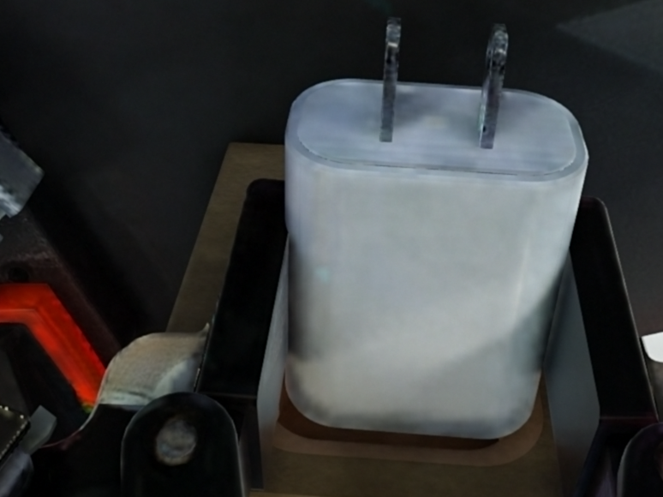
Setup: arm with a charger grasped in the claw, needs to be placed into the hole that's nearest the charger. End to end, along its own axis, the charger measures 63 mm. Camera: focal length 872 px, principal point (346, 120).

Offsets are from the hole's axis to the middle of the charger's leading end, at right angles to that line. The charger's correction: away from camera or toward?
Away from the camera.
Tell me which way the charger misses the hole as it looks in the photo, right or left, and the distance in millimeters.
Right, 3 millimeters
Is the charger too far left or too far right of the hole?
right
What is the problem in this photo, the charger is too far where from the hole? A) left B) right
B
